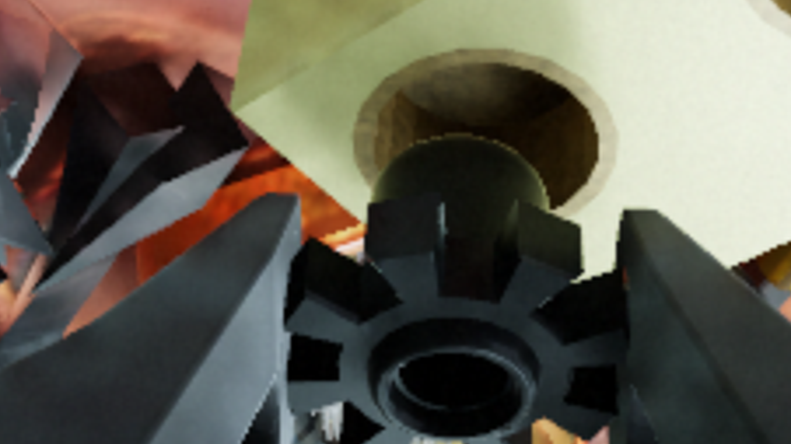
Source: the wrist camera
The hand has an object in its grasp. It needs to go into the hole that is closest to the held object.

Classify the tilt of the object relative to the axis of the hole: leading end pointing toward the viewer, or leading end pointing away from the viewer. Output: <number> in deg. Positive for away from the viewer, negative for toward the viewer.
1
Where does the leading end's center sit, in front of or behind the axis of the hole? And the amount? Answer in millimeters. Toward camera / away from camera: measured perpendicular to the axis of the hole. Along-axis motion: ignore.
2.4 mm behind
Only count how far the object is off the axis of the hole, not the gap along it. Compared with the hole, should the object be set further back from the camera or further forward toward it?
Further forward
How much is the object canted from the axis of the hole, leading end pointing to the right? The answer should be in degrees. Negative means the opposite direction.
0
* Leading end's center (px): [459, 192]
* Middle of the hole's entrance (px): [485, 148]
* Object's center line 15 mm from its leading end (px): [454, 340]
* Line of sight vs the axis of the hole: 45 deg
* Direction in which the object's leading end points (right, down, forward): [0.02, -0.66, 0.75]
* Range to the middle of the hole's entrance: 12.3 cm
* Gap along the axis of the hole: 2.6 mm
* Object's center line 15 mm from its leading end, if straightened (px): [453, 342]
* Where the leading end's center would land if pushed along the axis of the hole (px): [460, 168]
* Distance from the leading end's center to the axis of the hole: 3.1 mm
